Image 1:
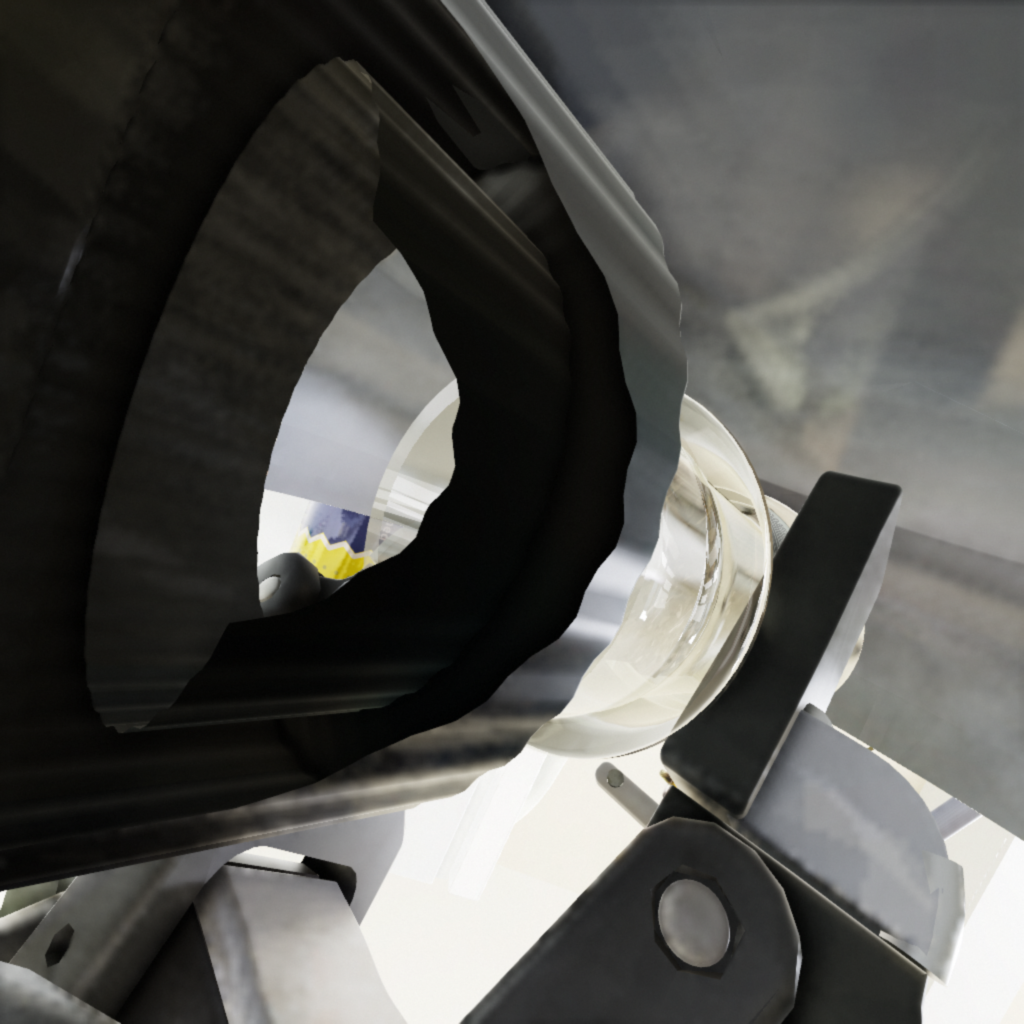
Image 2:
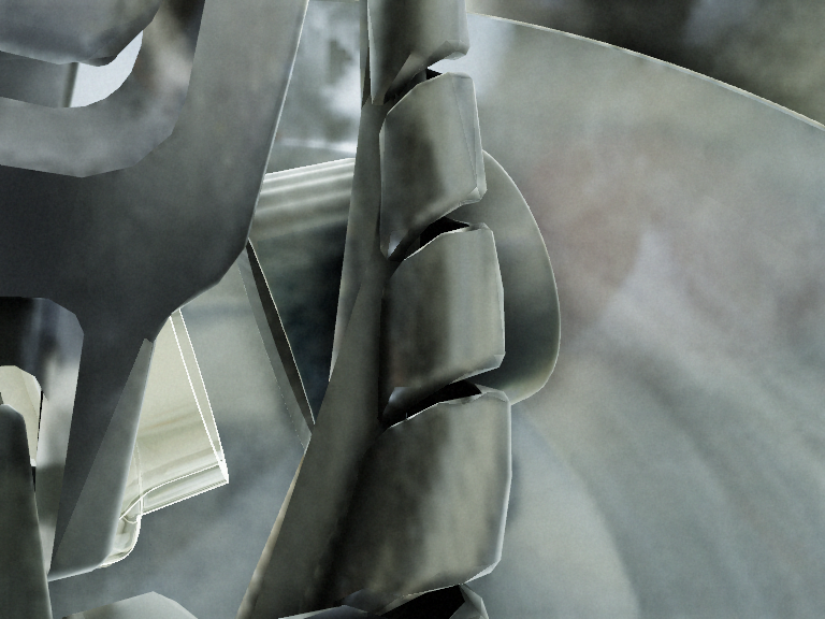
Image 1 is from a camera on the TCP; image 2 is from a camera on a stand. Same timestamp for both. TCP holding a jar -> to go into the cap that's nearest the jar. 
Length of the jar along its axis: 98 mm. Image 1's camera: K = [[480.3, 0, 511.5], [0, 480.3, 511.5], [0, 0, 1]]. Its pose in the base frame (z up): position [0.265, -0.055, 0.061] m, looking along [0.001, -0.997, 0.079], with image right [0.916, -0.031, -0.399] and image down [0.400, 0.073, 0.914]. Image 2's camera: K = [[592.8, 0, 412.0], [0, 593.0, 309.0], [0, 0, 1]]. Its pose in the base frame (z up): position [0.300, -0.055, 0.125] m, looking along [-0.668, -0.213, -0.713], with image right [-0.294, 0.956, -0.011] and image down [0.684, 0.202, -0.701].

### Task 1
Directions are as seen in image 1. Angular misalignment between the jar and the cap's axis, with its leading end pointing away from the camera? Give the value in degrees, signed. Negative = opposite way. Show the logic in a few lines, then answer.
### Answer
Leading end at (475, 522)
50 mm back along its center line: (680, 590)
If it were straight, that would be at (688, 584)
The difference has a component of 6.2 px further from the camera
At about 6.05 px/mm, that's 6.2 / 6.05 = 1.0 mm
Its tail end leans asin(1.0 / 50) = 1° that way, so its leading end points nearer to the camera
=> -1
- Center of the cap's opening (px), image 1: (386, 457)
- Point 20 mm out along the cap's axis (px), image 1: (549, 516)
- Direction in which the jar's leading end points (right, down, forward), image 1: [-0.62, -0.24, -0.75]
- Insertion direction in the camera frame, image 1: [-0.64, -0.22, -0.73]
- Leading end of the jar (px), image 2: (190, 357)
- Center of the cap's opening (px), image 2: (273, 342)
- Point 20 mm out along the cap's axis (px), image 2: (120, 395)
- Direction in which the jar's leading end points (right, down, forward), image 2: [0.91, -0.28, 0.31]
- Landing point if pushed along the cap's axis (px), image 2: (270, 330)
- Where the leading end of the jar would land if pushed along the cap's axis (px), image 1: (373, 492)
